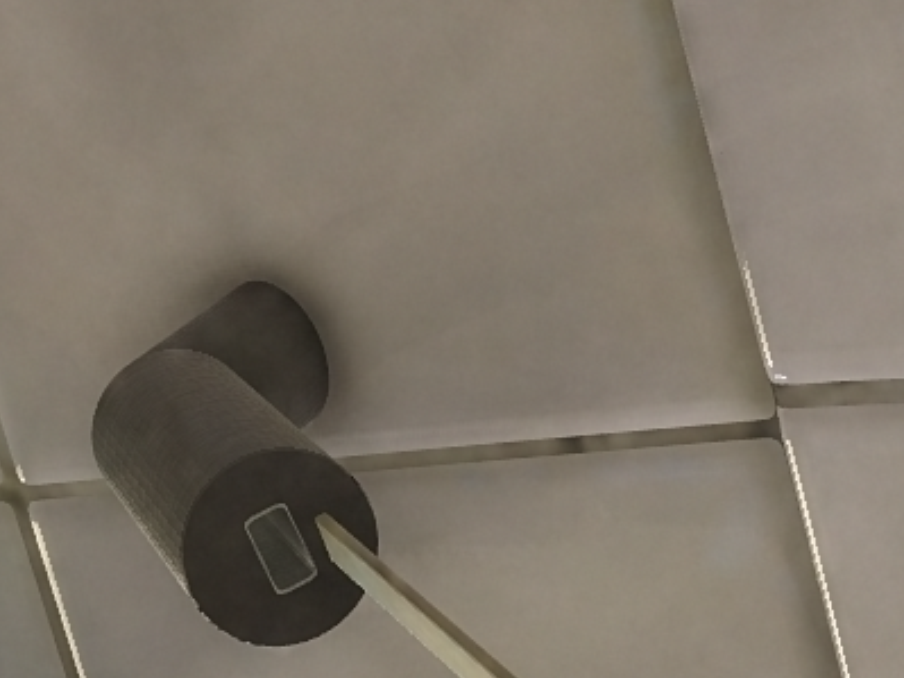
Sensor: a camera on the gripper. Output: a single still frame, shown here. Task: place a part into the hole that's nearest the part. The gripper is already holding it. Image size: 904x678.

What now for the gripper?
Swing the part's rear end 4° left, pivoting on its leading end. Twist it 3° counterclockwise, as seen from its rear end. Move the part 3.2 mm left and 2.7 mm down in the image. Then guide it straight in.
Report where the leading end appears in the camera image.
x=329, y=536
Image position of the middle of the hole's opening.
x=281, y=548
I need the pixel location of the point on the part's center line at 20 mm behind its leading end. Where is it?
x=393, y=594
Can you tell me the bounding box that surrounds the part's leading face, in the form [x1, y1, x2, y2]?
[314, 511, 344, 562]
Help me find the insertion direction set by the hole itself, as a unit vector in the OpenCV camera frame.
[-0.23, -0.09, 0.97]
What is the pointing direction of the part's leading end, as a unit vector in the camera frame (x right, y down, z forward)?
[-0.29, -0.12, 0.95]
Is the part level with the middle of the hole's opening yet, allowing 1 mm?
No
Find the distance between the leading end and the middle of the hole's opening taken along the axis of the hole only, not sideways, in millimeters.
7.2
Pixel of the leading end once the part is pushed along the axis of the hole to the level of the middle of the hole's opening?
x=312, y=520
